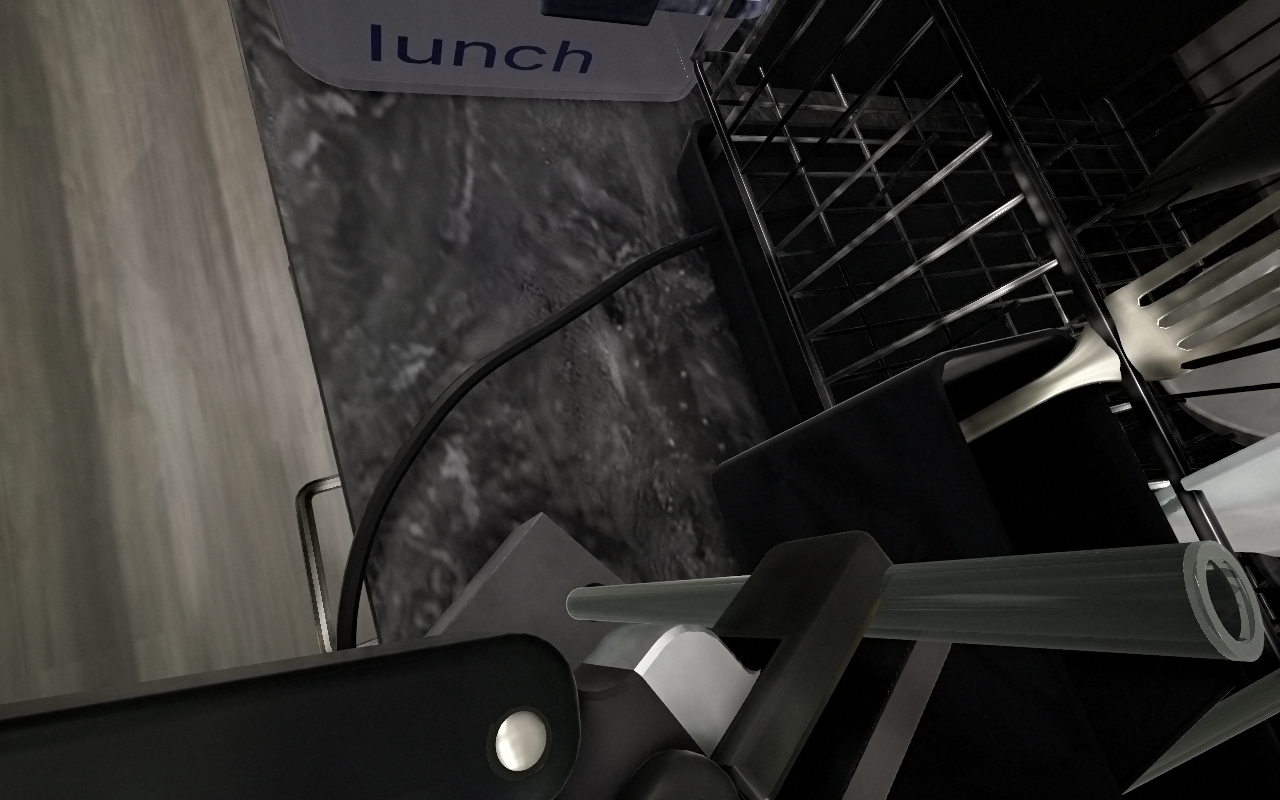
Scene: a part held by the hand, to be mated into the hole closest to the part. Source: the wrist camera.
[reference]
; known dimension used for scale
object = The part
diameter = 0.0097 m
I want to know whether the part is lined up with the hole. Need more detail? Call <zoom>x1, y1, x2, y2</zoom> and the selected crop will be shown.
<zoom>520, 570, 640, 690</zoom>
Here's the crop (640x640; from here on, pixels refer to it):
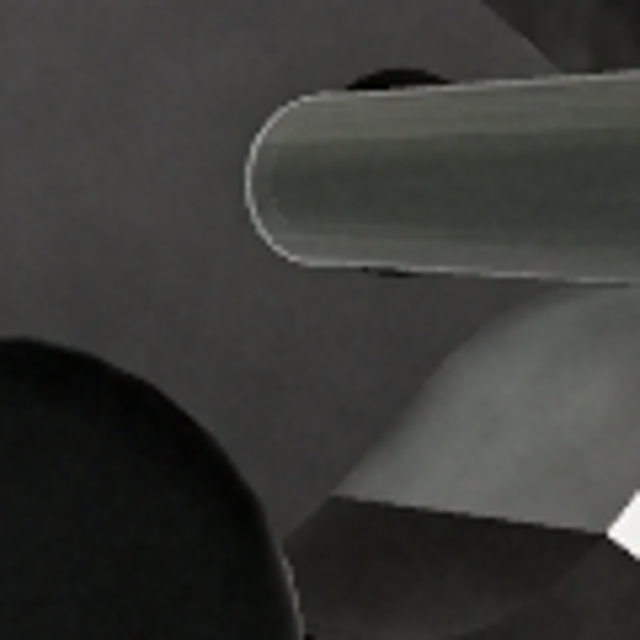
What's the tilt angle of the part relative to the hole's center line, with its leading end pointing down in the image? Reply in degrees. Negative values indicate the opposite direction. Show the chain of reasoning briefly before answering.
Leading end at (322, 178)
30 mm back along its center line: (521, 177)
If it were straight, that would be at (483, 178)
The difference has a component of 1.2 px up in the image
At about 20.32 px/mm, that's 1.2 / 20.32 = 0.1 mm
Its rear end leans asin(0.1 / 30) = 0° that way
So: 0
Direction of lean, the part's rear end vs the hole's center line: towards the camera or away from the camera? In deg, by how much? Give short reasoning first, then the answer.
If it were straight, the part would be seen about 16° from end-on
It's seen about 20° from end-on
Its rear end leans 20 - 16 = 4° away from the camera, so its leading end points towards the camera
So: 4° away
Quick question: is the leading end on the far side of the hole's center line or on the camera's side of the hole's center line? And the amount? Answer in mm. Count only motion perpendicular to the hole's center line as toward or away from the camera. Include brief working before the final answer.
Leading end at (322, 178), hole at (400, 171)
Gap along the axis ≈ 2.2 mm
Pushed straight in, it lands at (312, 178)
Its miss has a component of 87.7 px towards the camera
Scale that way ≈ 15.57 px/mm
Offset = 87.7 / 15.57 = 5.6 mm
So: 5.6 mm to the camera's side
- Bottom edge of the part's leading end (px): (320, 265)
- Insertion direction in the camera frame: [-0.37, 0.31, 0.87]
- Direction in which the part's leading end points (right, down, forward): [-0.44, 0.31, 0.85]
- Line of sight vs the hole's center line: 17°
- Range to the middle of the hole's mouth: 20.1 cm
